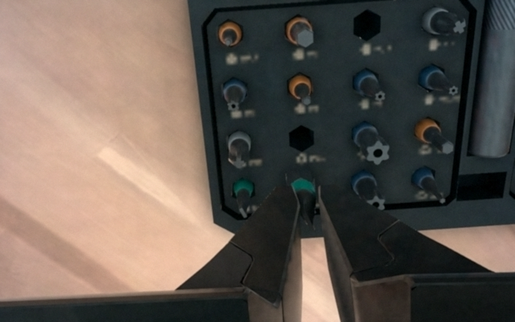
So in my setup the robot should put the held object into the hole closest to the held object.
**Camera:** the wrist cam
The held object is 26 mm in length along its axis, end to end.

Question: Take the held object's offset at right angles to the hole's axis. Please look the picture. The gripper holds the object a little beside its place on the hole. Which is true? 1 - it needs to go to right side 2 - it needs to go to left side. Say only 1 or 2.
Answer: 1
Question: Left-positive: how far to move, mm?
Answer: -3.9 mm
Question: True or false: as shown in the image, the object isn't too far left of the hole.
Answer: False
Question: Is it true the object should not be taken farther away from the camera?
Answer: Yes
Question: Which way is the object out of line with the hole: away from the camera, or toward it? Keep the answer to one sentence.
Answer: It is out of line away from the camera.
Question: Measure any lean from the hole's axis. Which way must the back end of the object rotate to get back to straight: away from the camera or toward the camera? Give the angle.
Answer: Away from the camera, 3.8°
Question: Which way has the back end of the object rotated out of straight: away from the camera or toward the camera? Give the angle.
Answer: Toward the camera, 3.8°
